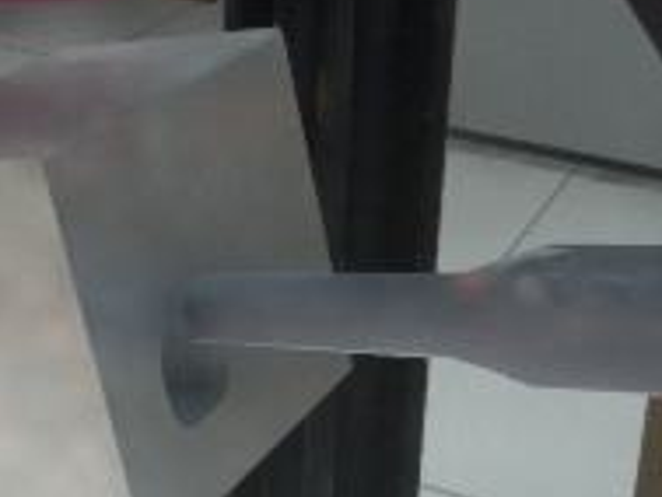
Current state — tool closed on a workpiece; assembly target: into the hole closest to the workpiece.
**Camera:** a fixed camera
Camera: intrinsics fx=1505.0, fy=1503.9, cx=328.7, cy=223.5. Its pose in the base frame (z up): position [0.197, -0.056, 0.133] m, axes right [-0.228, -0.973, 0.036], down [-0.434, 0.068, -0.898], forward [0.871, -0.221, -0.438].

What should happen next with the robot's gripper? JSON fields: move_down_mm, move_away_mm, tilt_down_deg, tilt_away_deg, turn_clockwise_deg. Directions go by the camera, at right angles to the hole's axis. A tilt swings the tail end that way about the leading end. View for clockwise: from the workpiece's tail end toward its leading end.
{"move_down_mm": 5.4, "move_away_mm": 2.1, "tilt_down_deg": -1, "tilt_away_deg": -1, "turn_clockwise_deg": 0}
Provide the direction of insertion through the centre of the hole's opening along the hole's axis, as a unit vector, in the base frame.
[0.62, 0.74, -0.26]
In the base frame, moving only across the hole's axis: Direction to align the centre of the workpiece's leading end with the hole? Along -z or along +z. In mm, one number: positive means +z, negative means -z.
-5.6
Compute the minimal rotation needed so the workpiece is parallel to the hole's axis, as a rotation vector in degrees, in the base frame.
[-1, 1, -1]
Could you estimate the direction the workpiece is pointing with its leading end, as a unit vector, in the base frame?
[0.61, 0.75, -0.24]
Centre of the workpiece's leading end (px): [195, 308]
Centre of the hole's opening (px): [196, 367]
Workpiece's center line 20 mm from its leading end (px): [392, 313]
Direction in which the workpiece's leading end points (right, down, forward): [-0.88, 0.00, 0.47]
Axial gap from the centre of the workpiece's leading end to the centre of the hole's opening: 1.1 mm
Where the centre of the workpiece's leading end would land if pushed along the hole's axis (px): [184, 307]
